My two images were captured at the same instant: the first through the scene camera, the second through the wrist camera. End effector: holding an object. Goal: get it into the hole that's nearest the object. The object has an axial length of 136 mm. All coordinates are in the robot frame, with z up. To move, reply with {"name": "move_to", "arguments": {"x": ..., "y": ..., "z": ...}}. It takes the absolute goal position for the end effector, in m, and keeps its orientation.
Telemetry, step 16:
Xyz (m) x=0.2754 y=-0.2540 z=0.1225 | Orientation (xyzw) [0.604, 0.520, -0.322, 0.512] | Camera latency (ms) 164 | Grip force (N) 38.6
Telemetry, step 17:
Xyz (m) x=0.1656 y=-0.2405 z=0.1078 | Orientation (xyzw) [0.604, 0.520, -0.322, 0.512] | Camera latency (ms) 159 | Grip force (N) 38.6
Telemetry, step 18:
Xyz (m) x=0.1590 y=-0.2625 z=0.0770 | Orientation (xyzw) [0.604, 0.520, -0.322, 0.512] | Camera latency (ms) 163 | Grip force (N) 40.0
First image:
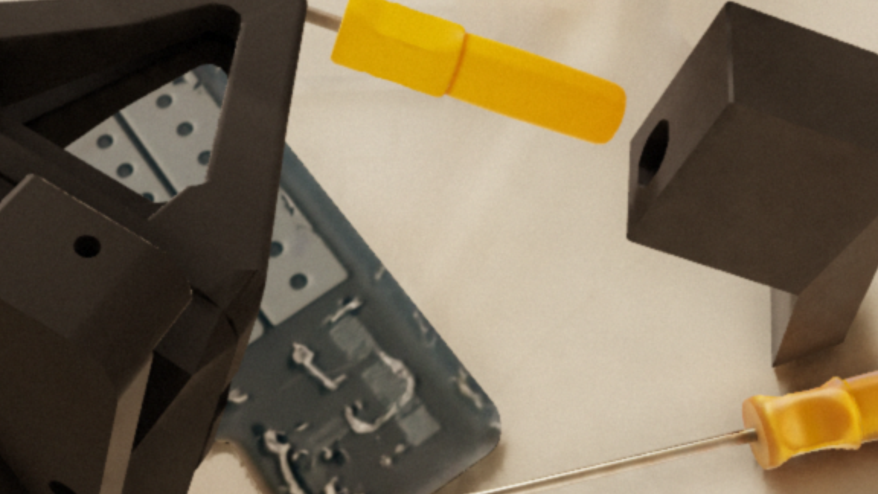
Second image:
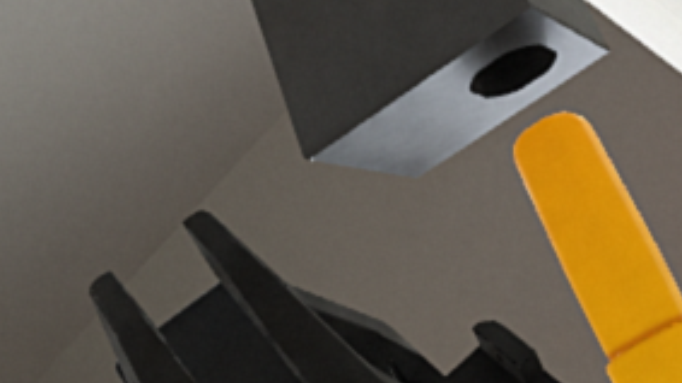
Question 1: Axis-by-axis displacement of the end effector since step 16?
x=-0.1164 y=-0.0085 z=-0.0455
